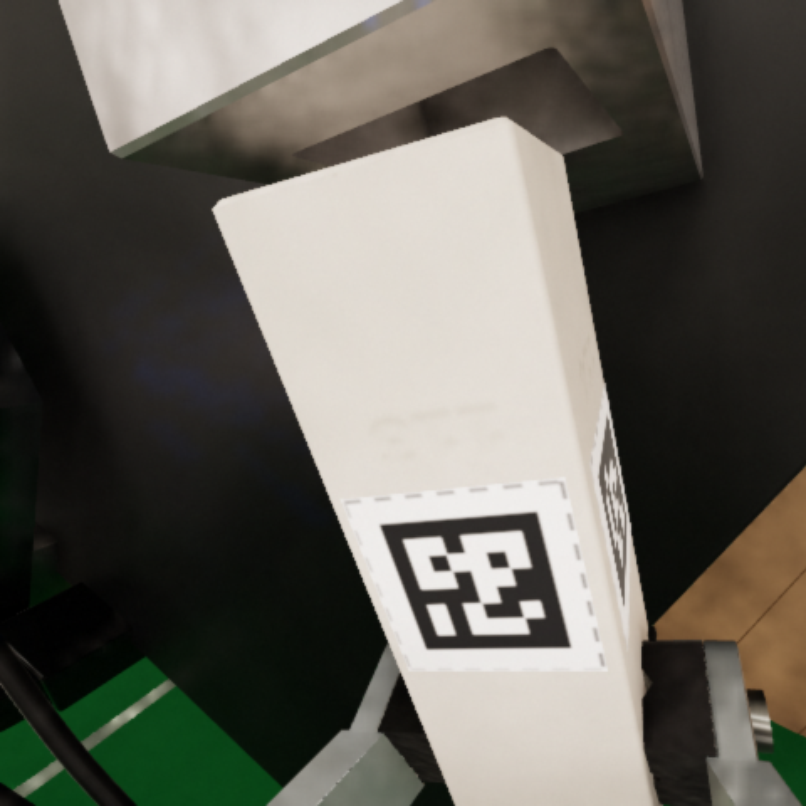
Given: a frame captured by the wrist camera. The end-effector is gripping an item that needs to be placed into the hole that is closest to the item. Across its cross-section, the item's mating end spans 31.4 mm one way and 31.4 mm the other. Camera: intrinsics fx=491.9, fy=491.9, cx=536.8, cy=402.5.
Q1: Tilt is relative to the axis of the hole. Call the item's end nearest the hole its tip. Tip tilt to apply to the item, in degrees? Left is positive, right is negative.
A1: -2°
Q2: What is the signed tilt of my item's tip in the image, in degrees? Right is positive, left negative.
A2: -2°
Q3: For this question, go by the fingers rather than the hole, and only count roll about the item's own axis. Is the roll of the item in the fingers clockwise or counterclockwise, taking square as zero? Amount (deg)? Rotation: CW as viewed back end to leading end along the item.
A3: 1 deg clockwise
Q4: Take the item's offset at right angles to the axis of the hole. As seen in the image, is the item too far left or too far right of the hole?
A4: Too far left
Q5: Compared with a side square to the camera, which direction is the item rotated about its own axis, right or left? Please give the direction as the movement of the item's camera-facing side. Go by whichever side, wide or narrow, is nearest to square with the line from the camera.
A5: left
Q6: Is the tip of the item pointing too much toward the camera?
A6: Yes
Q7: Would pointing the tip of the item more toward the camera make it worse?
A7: Yes
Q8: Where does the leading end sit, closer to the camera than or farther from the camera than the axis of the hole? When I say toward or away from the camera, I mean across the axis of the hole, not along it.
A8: closer
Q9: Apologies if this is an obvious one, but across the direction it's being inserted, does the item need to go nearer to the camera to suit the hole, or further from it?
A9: further
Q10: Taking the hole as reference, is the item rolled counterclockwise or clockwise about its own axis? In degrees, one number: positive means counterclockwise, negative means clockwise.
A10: -9
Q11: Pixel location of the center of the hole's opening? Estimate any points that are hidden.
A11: (478, 143)
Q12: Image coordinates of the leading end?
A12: (415, 172)
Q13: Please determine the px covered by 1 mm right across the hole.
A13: 7.6
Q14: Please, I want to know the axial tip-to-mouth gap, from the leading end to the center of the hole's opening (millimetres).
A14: 3.9
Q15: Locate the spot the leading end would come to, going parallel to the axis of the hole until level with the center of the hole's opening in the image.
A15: (407, 136)
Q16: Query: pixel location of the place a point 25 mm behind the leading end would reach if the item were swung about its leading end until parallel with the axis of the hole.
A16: (462, 377)
